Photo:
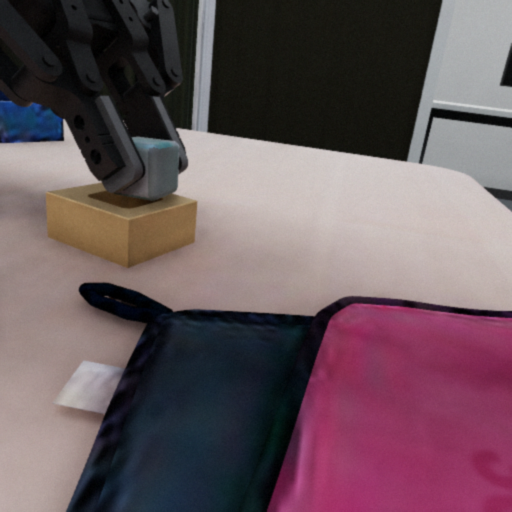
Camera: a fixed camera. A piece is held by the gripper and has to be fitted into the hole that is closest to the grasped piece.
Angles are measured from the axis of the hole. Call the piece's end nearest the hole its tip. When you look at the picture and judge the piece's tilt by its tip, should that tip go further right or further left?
The tip should go further left.

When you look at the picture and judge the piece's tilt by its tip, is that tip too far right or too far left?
The tip is too far right.

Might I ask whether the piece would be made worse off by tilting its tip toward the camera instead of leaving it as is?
Yes

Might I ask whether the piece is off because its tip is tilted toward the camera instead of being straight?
Yes

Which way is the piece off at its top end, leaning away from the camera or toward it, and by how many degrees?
Away from the camera, 2°

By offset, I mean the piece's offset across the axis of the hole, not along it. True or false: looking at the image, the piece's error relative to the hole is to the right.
True

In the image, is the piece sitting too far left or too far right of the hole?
Right
